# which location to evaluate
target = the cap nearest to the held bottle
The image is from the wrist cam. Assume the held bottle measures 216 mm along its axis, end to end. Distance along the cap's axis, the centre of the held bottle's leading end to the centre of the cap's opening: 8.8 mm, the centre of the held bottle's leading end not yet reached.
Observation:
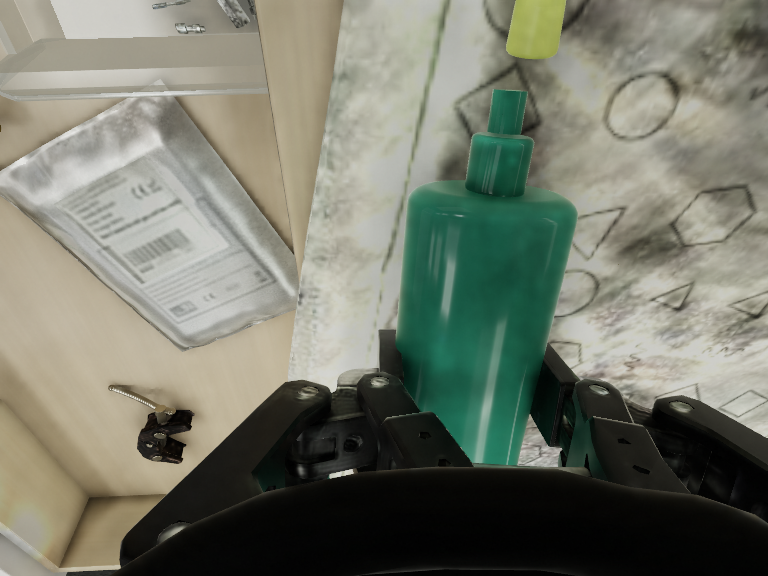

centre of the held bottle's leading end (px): (510, 90)
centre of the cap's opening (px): (530, 53)
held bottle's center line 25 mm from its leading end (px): (494, 189)
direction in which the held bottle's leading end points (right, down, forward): [0.06, -0.90, -0.43]
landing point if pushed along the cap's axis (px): (516, 52)
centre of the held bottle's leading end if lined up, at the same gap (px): (523, 91)

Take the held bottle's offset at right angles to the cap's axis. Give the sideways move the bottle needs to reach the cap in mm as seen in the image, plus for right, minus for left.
+3 mm

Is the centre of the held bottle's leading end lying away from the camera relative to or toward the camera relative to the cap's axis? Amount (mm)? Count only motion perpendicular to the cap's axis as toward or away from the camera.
0 mm

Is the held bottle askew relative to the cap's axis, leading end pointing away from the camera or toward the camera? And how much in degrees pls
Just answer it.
away, 15.7°

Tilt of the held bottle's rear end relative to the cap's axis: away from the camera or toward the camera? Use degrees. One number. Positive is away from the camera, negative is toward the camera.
-15.7

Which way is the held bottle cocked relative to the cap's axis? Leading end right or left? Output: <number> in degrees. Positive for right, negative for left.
-0.8
